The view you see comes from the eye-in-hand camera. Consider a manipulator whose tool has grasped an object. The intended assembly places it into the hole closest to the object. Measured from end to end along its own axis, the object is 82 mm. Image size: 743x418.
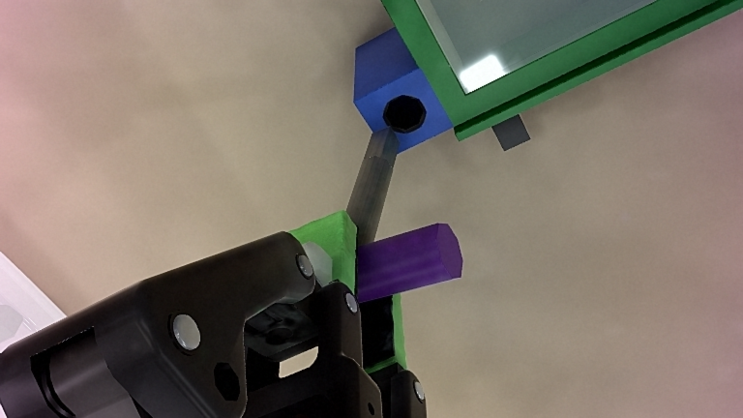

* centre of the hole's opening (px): (404, 114)
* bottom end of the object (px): (387, 134)
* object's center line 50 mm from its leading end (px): (360, 223)
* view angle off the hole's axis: 29°
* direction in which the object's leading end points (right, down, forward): [0.19, -0.65, 0.74]
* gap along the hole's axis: 4 mm
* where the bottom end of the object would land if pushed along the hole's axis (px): (386, 128)
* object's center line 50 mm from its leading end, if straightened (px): (390, 216)

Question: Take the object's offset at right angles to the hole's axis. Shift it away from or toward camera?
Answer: Toward

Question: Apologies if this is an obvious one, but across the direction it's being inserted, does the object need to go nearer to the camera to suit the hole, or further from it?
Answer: nearer

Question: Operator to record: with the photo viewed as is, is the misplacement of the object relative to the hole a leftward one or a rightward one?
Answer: Leftward

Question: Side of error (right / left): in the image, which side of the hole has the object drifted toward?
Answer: Left

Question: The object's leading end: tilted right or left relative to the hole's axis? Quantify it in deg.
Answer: right, 11°

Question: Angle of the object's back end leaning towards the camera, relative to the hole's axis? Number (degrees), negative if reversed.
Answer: -3
